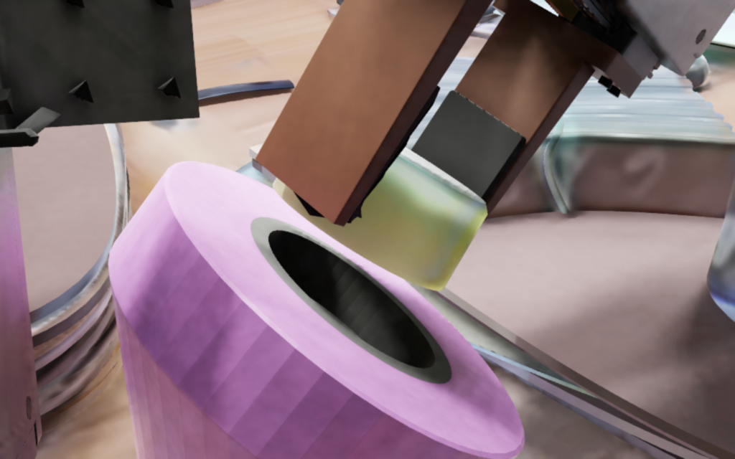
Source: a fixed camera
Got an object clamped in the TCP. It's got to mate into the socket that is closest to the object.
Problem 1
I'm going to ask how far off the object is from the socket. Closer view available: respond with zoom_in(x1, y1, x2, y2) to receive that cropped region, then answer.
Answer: zoom_in(160, 50, 520, 410)
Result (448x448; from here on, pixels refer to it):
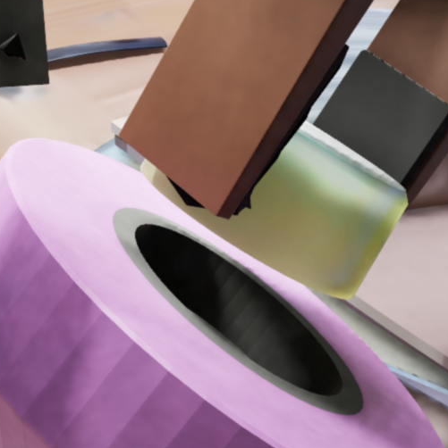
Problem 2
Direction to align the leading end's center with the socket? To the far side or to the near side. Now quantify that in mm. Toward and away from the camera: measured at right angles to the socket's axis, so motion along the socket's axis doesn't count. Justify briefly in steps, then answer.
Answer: Leading end at (247, 229), socket at (240, 307)
Gap along the axis ≈ 12.3 mm
Pushed straight in, it lands at (209, 277)
Its miss has a component of 4.1 px to the far side
Scale that way ≈ 1.31 px/mm
Offset = 4.1 / 1.31 = 3.1 mm
=> 3.1 mm to the near side
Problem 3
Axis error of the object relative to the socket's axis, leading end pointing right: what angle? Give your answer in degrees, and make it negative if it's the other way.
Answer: 6
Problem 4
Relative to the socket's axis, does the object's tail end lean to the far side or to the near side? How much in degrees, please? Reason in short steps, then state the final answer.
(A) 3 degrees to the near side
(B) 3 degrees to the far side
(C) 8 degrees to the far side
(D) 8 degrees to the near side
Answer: If it were straight, the object would be seen about 78° from end-on
It's seen about 81° from end-on
Its tail end leans 81 - 78 = 3° to the far side, so its leading end points to the near side
=> B
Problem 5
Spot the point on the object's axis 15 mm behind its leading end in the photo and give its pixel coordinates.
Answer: (287, 164)
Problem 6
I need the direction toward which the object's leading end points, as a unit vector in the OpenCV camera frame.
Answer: [-0.52, 0.84, 0.15]
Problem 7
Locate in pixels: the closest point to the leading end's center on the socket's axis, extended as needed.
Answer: (278, 258)
